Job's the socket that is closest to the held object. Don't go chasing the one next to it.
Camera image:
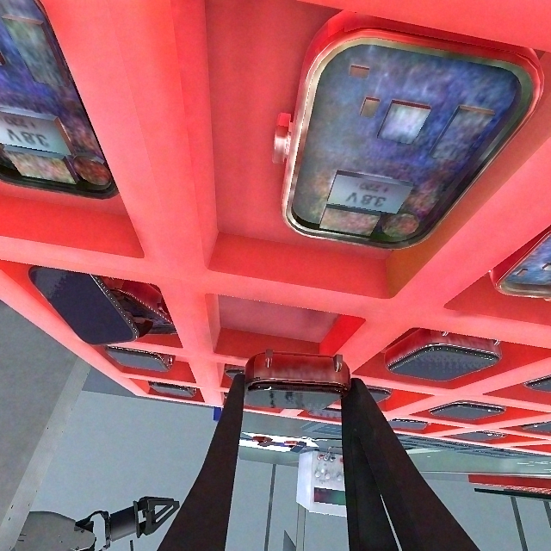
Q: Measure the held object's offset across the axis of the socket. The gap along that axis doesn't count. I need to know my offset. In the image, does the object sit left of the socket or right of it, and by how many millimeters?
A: Right of it, 7 mm

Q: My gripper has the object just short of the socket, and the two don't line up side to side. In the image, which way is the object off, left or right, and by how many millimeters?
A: Right, 7 mm

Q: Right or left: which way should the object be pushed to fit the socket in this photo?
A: It should be pushed to the left.

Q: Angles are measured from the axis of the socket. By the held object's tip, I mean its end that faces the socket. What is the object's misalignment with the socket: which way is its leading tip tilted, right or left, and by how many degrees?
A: Left, 5 degrees

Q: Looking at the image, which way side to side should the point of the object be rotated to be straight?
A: Right

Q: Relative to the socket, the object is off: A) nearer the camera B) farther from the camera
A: A

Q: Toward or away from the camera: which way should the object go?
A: Away from the camera
